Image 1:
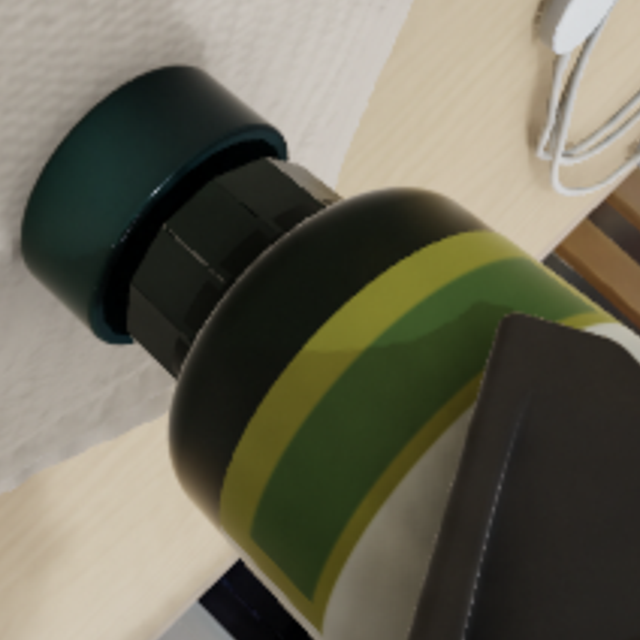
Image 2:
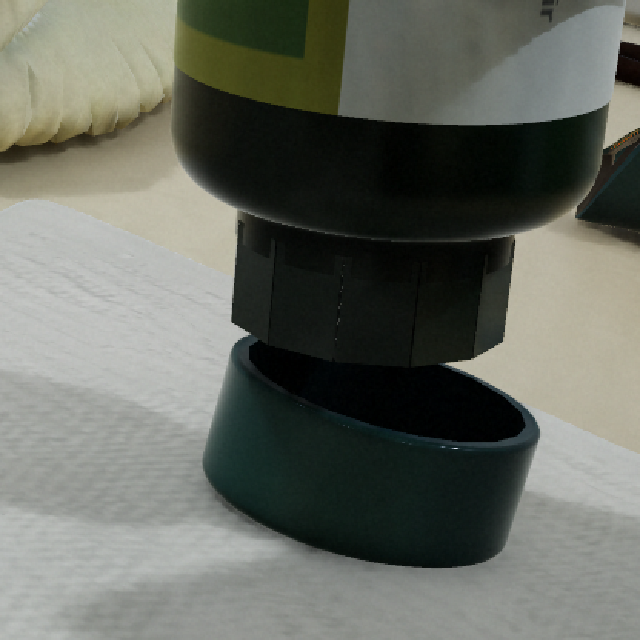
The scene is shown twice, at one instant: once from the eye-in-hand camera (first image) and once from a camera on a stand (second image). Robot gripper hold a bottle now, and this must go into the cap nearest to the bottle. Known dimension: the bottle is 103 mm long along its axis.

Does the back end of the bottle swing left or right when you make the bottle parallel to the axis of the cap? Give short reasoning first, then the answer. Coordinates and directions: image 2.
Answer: Leading end at (365, 320)
30 mm back along its center line: (390, 73)
If it were straight, that would be at (434, 78)
The difference has a component of 43.1 px left
At about 8.68 px/mm, that's 43.1 / 8.68 = 5.0 mm
Its back end leans asin(5.0 / 30) = 10° that way, so its leading end points right
Answer: right

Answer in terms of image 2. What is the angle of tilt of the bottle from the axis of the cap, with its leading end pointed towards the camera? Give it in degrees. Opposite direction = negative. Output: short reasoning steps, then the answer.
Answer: If it were straight, the bottle would be seen about 75° from end-on
It's seen about 72° from end-on
Its back end leans 75 - 72 = 3° closer to the camera, so its leading end points farther from the camera
Answer: -3
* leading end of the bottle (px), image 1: (224, 262)
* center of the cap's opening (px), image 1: (194, 240)
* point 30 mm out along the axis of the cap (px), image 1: (350, 377)
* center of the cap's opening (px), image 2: (386, 387)
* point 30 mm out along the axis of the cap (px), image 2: (455, 150)
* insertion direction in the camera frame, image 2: [-0.23, 0.92, 0.33]
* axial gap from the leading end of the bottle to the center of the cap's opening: 7.6 mm
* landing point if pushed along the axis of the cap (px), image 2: (348, 378)
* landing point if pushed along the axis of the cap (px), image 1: (186, 228)
